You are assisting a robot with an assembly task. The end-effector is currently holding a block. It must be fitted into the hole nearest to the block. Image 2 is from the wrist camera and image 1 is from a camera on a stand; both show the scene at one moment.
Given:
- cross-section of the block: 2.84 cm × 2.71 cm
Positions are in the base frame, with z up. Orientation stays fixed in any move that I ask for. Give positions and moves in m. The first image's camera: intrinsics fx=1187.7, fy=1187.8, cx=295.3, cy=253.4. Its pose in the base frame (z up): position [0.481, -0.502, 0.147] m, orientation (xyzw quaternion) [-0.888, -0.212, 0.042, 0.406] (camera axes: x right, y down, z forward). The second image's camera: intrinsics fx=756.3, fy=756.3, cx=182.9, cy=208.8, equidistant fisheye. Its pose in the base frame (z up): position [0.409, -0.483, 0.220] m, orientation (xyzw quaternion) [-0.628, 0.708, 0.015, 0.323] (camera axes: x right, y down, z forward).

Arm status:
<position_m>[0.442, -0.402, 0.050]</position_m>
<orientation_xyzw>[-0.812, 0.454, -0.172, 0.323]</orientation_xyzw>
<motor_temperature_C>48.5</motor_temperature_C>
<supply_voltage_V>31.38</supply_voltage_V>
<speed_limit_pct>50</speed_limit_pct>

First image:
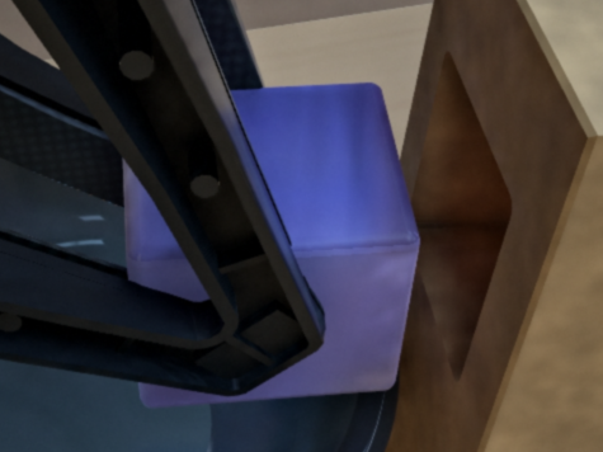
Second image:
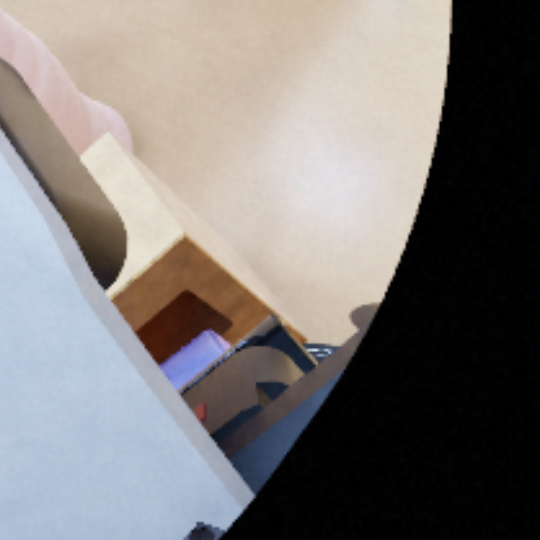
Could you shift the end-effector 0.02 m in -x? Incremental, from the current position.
[-0.020, 0.000, 0.000]

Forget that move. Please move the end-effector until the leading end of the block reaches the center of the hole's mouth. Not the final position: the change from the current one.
[0.007, 0.002, 0.005]
